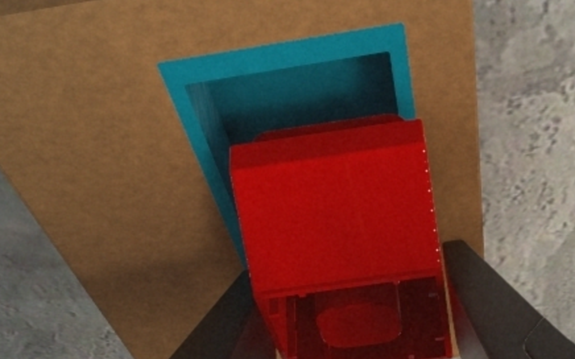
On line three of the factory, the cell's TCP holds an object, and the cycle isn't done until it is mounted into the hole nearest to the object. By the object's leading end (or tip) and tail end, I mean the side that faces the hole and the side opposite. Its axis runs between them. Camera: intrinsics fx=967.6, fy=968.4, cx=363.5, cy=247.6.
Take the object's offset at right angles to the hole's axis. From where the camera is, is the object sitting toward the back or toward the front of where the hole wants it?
back
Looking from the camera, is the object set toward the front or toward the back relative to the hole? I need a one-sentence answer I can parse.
It is set toward the back.
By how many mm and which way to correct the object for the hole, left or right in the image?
5.2 mm left
